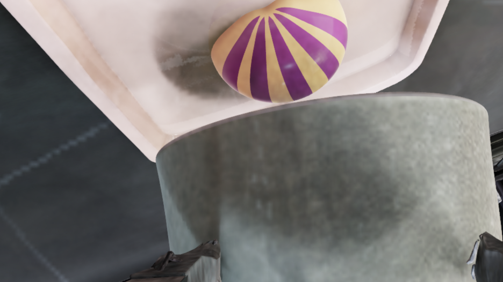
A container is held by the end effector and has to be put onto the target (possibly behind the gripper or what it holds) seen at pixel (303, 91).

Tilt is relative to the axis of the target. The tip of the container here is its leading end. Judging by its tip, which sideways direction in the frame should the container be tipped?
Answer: Left
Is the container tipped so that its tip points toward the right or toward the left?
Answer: Its tip points toward the right.
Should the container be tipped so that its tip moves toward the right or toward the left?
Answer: Its tip should move toward the left.
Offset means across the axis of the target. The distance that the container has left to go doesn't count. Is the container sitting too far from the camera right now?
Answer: Yes
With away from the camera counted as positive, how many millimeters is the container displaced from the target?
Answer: 4.6 mm
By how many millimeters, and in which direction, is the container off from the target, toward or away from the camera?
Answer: 4.6 mm away from the camera
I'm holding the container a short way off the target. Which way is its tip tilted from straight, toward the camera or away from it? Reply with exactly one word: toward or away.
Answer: toward
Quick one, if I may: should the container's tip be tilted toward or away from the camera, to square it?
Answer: Away
